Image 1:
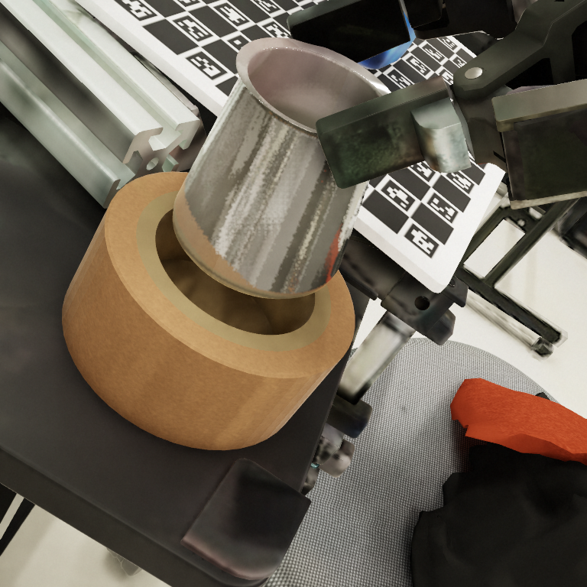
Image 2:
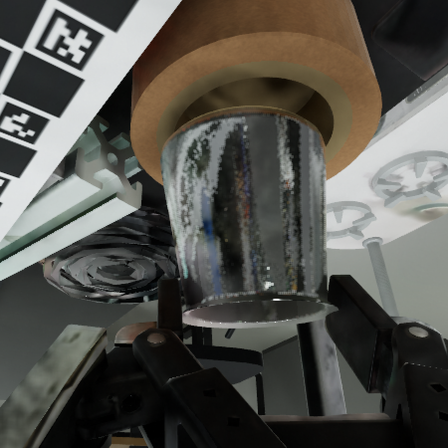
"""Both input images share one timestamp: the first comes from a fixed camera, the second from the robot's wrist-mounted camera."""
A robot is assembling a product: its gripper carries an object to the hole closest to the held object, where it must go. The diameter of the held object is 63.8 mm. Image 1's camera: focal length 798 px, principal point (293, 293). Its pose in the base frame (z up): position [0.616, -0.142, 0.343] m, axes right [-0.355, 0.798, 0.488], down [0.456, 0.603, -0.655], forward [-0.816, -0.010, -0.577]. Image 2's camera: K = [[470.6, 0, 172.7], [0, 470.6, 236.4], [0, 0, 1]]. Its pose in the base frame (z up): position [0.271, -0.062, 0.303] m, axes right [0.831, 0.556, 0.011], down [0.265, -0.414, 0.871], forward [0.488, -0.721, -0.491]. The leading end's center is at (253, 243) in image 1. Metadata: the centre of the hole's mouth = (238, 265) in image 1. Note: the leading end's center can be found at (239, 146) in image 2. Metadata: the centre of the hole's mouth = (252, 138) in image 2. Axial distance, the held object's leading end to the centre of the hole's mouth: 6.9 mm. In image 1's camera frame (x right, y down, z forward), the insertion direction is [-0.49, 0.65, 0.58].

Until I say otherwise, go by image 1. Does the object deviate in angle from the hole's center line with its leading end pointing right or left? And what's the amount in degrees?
right, 8 degrees
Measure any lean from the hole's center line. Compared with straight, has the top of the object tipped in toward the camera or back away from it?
It has tipped 5 degrees in toward the camera.
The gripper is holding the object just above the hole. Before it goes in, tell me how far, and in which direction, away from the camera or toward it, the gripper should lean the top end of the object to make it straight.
5 degrees, away from the camera
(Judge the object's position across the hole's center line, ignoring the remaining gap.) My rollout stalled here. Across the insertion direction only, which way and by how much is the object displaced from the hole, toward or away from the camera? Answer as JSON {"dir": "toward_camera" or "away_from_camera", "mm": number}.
{"dir": "away_from_camera", "mm": 7.0}
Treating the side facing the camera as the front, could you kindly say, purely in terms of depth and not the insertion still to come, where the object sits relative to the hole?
Behind it
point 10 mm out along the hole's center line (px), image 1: (251, 246)
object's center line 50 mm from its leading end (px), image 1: (300, 131)
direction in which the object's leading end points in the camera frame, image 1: [-0.34, 0.68, 0.65]
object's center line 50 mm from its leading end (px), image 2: (248, 267)
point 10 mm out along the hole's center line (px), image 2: (254, 157)
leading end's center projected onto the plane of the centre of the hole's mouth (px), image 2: (238, 132)
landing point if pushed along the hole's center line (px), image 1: (245, 256)
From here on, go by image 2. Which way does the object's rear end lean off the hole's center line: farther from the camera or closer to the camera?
farther
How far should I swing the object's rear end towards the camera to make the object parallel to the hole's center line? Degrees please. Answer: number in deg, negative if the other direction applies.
+10
